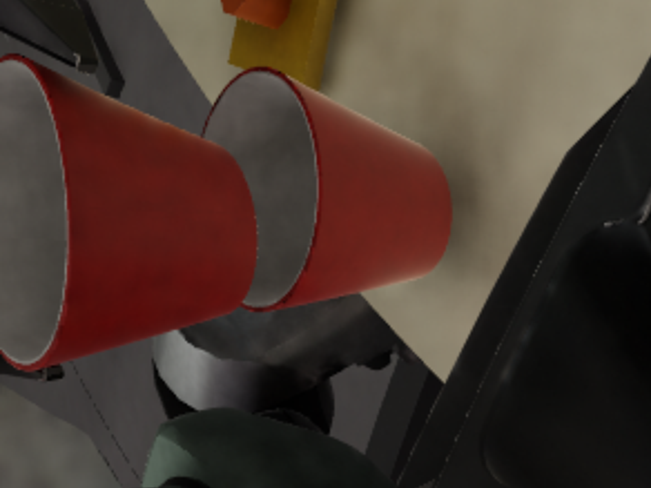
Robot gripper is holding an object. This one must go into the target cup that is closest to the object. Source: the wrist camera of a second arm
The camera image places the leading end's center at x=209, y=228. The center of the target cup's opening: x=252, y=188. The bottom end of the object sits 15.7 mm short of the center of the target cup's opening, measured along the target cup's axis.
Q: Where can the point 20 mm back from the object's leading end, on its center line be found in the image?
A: x=134, y=223
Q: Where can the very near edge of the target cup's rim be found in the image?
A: x=316, y=195
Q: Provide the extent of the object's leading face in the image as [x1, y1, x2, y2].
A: [166, 140, 259, 316]
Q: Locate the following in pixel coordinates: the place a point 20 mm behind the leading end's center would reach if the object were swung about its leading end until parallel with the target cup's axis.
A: x=131, y=216
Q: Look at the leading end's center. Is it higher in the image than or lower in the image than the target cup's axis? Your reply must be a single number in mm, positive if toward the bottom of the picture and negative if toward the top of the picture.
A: 10
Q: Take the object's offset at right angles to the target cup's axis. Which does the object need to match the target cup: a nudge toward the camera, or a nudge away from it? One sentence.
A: It needs a nudge away from the camera.
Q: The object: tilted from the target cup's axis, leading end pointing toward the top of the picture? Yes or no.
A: yes
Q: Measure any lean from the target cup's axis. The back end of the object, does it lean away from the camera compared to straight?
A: No
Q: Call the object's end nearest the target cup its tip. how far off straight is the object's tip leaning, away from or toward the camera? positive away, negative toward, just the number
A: +4°
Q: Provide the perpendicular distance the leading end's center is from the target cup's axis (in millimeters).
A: 12
